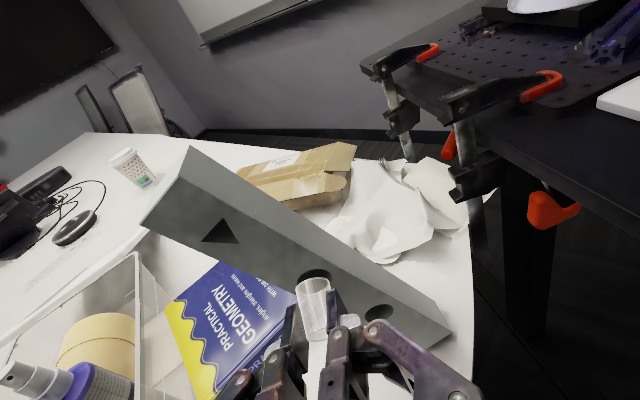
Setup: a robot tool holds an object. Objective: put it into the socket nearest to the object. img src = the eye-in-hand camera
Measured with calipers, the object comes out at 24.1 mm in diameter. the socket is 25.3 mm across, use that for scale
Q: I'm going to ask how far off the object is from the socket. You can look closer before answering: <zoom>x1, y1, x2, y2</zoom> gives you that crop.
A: <zoom>270, 240, 390, 360</zoom>
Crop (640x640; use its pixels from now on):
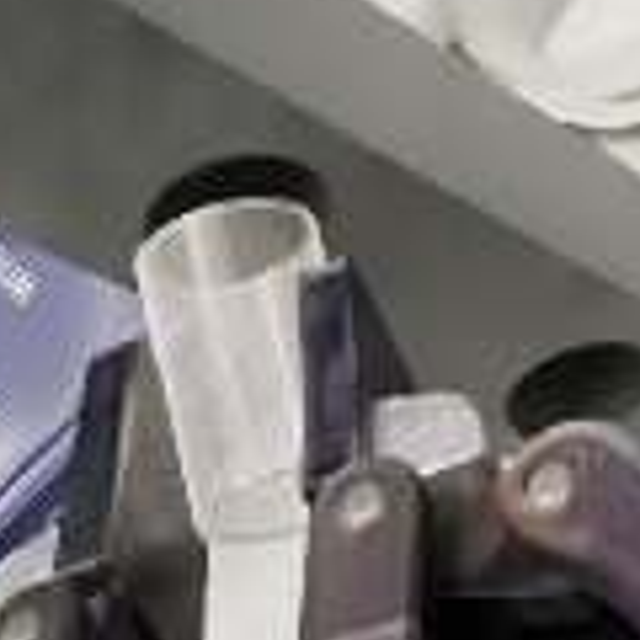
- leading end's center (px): (226, 246)
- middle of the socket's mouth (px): (238, 221)
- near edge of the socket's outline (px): (225, 157)
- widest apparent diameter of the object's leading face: 185 px
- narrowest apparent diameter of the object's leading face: 84 px
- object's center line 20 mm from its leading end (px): (260, 394)
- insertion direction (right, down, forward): [-0.19, -0.57, 0.80]
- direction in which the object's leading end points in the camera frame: [-0.23, -0.72, 0.66]
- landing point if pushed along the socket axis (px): (222, 225)
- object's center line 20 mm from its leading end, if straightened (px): (254, 378)

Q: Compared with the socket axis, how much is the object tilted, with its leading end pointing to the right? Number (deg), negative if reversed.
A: -1

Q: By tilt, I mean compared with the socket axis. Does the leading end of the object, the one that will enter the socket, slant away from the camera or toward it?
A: toward

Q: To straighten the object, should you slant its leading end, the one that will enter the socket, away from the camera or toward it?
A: away

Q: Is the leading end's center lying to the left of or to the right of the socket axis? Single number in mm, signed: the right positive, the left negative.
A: -2.2

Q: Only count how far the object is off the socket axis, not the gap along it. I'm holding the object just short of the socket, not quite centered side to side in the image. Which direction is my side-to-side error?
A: Leftward.
